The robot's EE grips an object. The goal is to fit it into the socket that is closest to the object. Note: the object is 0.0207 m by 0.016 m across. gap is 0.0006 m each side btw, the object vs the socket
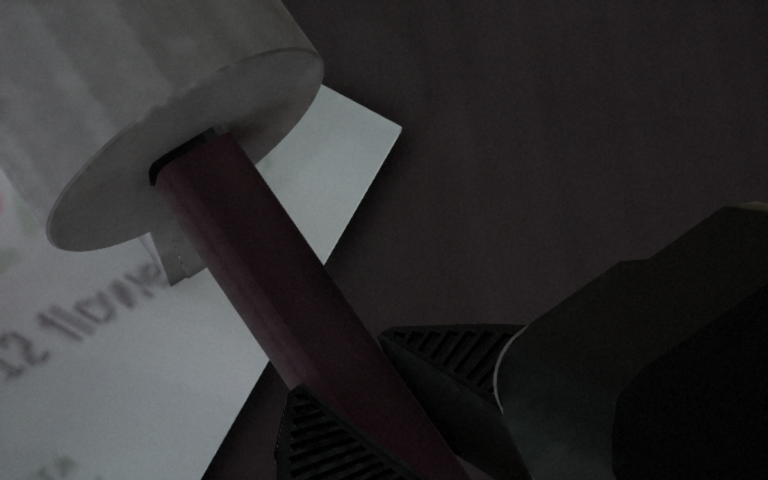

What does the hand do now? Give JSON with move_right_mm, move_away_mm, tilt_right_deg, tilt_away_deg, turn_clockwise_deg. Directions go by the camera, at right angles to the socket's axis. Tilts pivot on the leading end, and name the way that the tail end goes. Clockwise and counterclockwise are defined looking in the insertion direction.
{"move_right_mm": 0.2, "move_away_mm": 0.6, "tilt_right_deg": 0, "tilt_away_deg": -2, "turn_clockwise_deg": -9}
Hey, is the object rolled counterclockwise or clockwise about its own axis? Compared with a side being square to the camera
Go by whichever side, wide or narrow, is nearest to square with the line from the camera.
Clockwise
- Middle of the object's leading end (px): (193, 161)
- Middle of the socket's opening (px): (189, 154)
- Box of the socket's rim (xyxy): [148, 121, 228, 186]
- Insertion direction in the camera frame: [-0.56, -0.79, 0.24]
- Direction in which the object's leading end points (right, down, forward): [-0.56, -0.80, 0.21]
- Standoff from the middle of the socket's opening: 2 mm
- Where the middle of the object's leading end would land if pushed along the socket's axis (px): (188, 154)
